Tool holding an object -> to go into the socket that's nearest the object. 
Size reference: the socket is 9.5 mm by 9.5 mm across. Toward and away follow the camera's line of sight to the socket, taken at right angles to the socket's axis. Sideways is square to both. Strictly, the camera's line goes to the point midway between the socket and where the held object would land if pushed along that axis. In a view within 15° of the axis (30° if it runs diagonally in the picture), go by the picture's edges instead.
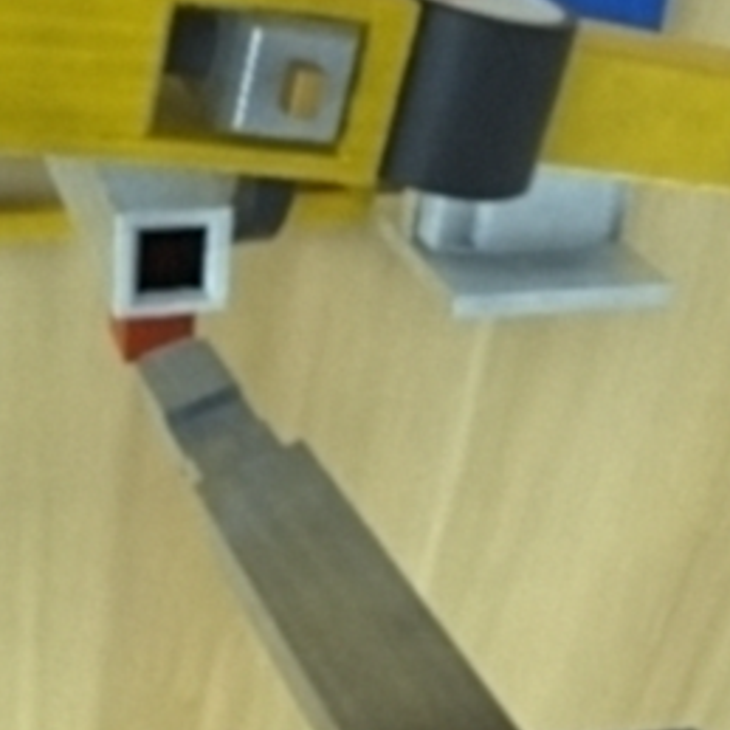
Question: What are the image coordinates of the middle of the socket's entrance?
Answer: (173, 263)

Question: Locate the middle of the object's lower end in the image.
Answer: (170, 367)

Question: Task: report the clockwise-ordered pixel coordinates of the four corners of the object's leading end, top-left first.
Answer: (134, 354), (191, 331), (206, 380), (150, 403)

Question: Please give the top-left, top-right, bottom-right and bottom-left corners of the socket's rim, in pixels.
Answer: (135, 229), (214, 224), (210, 295), (133, 301)

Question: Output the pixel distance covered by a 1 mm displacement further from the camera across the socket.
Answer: 6.8

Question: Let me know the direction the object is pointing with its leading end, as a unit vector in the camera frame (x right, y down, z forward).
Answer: [-0.32, -0.45, 0.83]

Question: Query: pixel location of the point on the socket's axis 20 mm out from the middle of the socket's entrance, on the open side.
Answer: (215, 337)

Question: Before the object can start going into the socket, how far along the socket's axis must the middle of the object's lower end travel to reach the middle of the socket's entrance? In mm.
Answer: 18.0 mm

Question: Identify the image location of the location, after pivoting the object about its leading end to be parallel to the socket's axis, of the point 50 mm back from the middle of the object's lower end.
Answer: (306, 643)

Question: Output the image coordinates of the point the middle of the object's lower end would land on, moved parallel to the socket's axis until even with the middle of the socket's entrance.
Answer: (136, 298)

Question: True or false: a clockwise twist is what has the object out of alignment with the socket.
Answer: False

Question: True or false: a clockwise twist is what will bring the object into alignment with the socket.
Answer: True

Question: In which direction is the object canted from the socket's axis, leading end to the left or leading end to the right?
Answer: left

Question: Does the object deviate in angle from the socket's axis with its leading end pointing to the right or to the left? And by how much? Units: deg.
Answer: left, 4°

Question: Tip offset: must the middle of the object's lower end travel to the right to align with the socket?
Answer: yes

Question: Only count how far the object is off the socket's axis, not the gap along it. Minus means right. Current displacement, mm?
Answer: 6.3 mm

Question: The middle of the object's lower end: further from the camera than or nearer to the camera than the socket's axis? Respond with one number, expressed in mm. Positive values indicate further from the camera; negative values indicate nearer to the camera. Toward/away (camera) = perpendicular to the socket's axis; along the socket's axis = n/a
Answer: 2.1

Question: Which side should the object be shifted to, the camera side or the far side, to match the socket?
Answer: The camera side, 2.1 mm.

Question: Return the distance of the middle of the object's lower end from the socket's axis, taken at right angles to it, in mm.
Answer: 6.6 mm
